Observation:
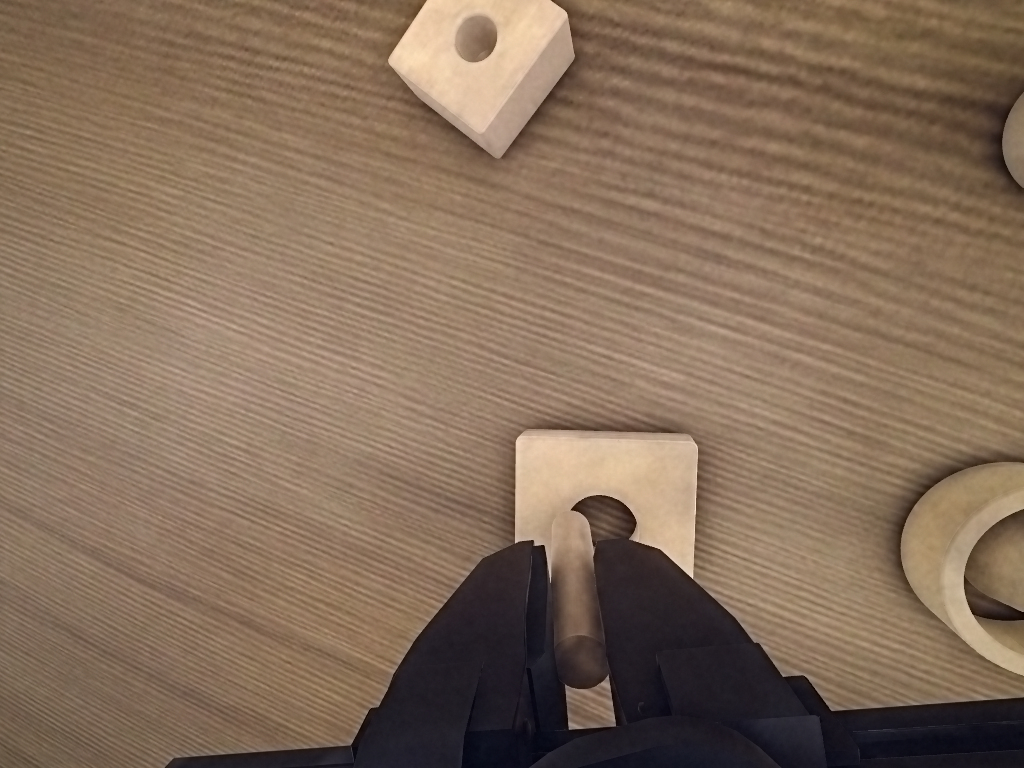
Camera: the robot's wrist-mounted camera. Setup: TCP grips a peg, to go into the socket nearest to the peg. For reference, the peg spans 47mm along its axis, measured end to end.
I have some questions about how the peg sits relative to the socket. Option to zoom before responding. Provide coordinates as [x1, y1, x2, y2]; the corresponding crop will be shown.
[450, 400, 690, 640]
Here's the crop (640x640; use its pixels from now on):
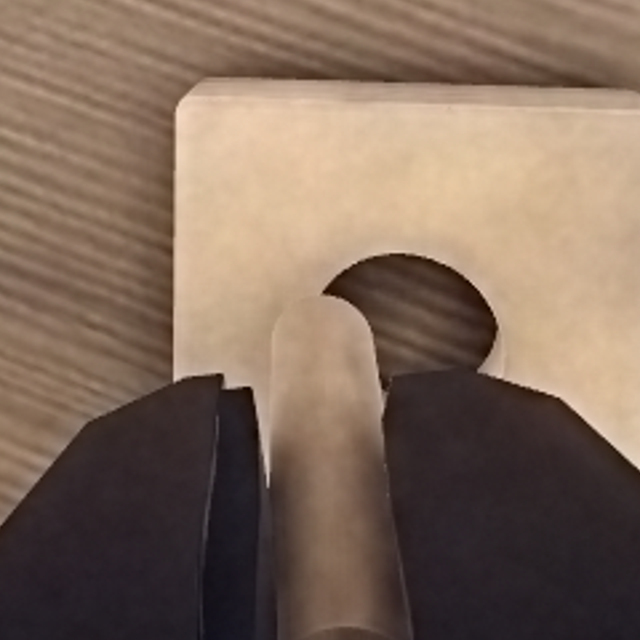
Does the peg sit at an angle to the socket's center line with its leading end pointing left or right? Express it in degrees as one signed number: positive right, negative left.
-8
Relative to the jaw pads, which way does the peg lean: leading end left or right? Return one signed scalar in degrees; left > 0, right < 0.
0
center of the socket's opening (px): [403, 349]
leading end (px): [321, 339]
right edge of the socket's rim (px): [501, 372]
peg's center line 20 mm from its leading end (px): [330, 454]
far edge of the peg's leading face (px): [313, 385]
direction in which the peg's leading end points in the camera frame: [0.09, -0.14, 0.99]
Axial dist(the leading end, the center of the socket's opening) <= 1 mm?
no
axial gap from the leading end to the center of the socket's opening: 4 mm
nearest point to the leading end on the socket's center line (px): [401, 367]
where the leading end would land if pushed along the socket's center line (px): [326, 322]
